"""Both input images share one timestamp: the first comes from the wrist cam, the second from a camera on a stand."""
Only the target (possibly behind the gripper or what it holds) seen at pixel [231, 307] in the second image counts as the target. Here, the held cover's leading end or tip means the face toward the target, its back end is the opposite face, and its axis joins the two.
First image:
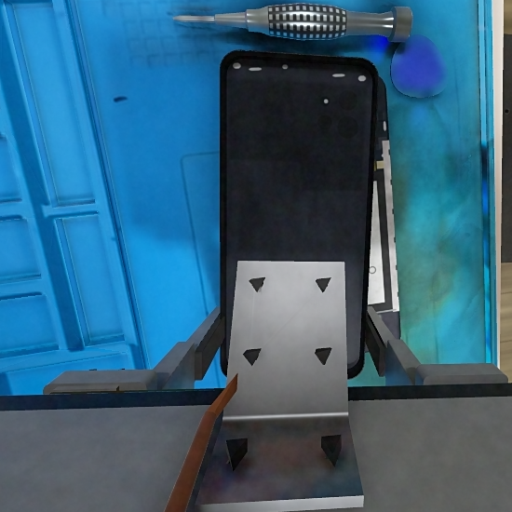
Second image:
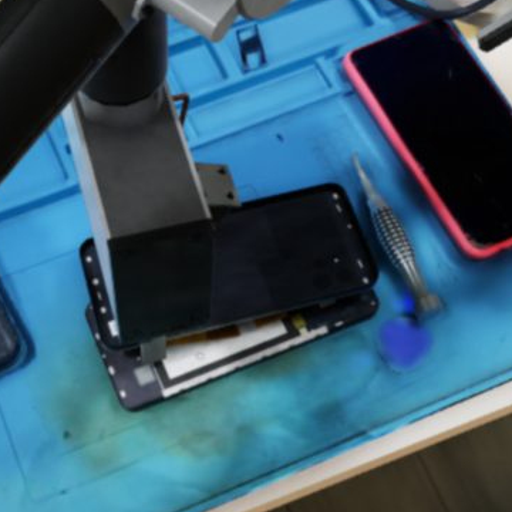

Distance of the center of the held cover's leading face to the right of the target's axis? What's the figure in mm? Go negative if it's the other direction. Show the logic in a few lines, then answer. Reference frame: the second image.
Leading end at (227, 269), target at (231, 307)
Gap along the axis ≈ 9.7 mm
Pushed straight on, it lands at (227, 276)
Its miss has a component of 3.6 px left
Scale that way ≈ 1.69 px/mm
Offset = 3.6 / 1.69 = 2.1 mm
Answer: -2.1
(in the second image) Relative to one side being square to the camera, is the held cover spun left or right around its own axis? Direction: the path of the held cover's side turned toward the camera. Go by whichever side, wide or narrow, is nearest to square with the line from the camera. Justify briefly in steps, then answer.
Across its leading end, its midline runs from (94, 300) to (356, 238)
Square to the camera, that would run from (92, 268) to (363, 269)
So it's rolled about 16° right
Answer: right
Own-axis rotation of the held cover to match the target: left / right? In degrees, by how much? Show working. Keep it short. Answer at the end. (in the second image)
Across its leading end, its midline runs from (94, 300) to (356, 238)
Matched to the target, that would run from (99, 315) to (349, 224)
So it's rolled about 7° left
Answer: right, 7°
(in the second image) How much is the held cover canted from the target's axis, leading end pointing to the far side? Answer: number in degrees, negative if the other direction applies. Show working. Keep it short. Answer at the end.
Leading end at (227, 269)
10 mm back along its center line: (227, 260)
If it were straight, that would be at (227, 261)
The difference has a component of 1.1 px to the far side
At about 1.53 px/mm, that's 1.1 / 1.53 = 0.7 mm
Its back end leans asin(0.7 / 10) = 4° that way, so its leading end points to the near side
Answer: -4
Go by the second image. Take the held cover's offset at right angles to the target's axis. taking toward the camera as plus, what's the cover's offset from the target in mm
-20.2 mm
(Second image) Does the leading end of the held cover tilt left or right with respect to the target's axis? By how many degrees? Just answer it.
left, 1°
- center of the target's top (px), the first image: (332, 226)
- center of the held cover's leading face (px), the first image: (297, 223)
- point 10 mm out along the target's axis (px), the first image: (334, 229)
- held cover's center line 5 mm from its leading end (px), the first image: (297, 225)
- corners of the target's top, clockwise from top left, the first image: (246, 79), (386, 71), (402, 347), (282, 368)
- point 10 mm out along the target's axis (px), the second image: (231, 299)
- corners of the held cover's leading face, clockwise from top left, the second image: (82, 251), (337, 192), (376, 287), (107, 353)
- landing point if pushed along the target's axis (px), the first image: (296, 220)
